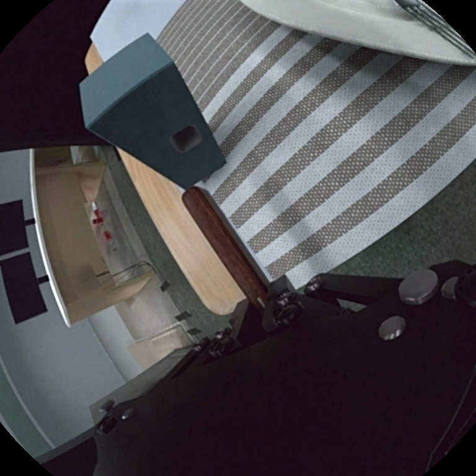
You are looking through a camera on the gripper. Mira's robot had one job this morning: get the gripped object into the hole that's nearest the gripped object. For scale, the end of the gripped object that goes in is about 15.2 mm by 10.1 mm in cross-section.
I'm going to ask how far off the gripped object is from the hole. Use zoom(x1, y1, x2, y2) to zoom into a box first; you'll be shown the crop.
zoom(70, 90, 300, 320)
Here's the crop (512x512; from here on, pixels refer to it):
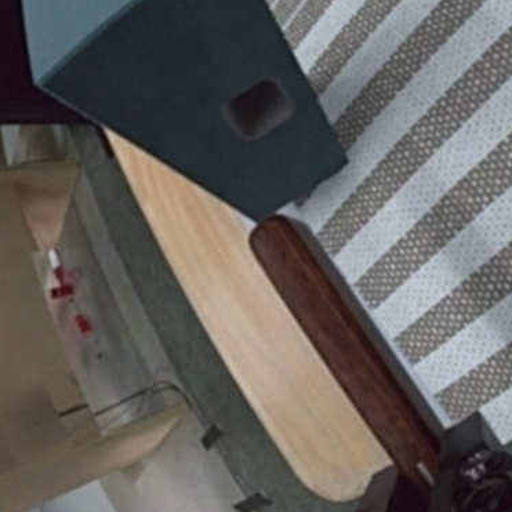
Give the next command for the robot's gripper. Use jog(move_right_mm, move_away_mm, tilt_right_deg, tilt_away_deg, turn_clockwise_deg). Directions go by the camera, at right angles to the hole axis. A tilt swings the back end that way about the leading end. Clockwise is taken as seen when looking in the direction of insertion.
jog(9.6, 0.2, -4, 0, 9)
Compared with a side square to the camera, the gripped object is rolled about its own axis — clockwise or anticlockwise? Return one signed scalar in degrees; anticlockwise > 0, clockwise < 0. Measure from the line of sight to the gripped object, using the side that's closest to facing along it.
18
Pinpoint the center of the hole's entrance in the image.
[259, 110]
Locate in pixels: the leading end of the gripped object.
[271, 224]
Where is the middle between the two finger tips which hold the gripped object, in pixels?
[448, 465]
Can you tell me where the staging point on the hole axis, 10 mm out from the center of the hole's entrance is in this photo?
[277, 141]
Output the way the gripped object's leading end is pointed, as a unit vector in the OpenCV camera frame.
[-0.56, -0.82, 0.08]
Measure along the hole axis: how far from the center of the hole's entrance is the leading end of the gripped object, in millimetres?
27 mm
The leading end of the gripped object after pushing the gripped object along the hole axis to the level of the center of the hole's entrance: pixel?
[221, 131]
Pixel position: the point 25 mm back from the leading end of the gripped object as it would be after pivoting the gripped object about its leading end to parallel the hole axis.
[330, 330]
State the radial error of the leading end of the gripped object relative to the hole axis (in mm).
10 mm
